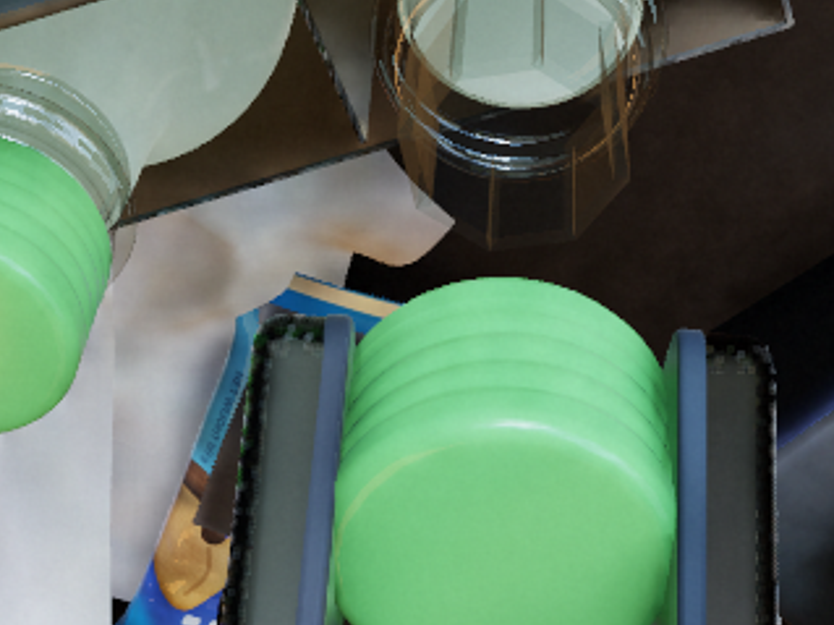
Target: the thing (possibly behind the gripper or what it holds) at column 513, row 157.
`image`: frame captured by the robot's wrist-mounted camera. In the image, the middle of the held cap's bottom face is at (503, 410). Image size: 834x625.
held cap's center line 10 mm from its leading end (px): (501, 495)
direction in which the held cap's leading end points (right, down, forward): [0.01, -0.62, 0.78]
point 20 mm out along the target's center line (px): (507, 298)
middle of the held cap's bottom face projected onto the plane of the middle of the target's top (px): (512, 201)
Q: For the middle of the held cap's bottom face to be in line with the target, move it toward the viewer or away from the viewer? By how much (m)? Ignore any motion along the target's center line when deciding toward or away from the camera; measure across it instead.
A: 0.0045 m toward
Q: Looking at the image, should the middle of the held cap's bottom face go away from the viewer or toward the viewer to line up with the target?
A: toward
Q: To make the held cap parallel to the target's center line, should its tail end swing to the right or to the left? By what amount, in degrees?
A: 0.8° left
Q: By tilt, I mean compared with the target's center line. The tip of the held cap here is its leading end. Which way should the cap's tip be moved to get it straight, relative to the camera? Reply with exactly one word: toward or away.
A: toward
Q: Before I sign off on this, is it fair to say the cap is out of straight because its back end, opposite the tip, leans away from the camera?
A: No
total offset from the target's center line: 0.0045 m
